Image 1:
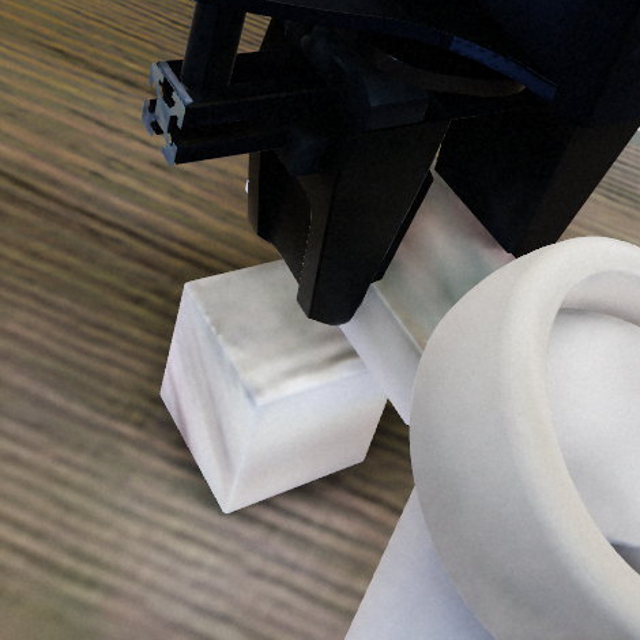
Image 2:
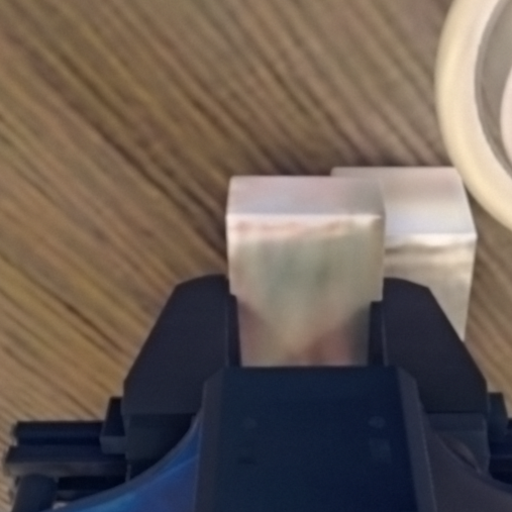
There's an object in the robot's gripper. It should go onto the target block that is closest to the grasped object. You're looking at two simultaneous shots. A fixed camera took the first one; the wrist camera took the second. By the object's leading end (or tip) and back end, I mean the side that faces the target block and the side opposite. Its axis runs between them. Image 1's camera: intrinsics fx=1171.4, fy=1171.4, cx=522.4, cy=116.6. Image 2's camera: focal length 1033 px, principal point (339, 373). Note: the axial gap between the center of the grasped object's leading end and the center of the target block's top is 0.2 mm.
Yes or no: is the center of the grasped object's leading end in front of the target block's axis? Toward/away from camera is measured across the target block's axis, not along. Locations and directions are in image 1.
no
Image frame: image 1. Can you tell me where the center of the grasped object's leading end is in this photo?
(387, 281)
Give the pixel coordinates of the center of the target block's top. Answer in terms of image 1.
(296, 317)
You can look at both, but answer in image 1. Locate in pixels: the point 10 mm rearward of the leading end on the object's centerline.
(401, 241)
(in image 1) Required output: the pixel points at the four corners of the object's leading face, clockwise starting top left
(243, 189), (372, 166), (541, 379), (406, 428)
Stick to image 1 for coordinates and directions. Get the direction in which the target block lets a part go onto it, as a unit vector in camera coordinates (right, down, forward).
[-0.31, 0.79, 0.53]
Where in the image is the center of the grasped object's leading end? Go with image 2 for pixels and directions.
(305, 303)
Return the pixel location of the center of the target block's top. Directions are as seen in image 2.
(402, 293)
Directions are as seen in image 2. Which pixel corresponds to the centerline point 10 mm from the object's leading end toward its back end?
(306, 332)
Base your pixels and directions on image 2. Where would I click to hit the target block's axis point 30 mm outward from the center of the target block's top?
(414, 386)
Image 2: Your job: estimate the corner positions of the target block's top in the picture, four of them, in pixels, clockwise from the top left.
(334, 234), (477, 234), (464, 347), (332, 348)
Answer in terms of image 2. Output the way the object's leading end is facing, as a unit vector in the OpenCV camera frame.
[-0.03, -0.63, 0.78]
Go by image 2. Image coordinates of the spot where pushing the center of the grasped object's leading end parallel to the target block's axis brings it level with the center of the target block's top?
(305, 302)
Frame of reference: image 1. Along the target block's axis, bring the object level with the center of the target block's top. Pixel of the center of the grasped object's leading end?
(386, 282)
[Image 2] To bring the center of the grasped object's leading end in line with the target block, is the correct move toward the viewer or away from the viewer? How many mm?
1 mm toward
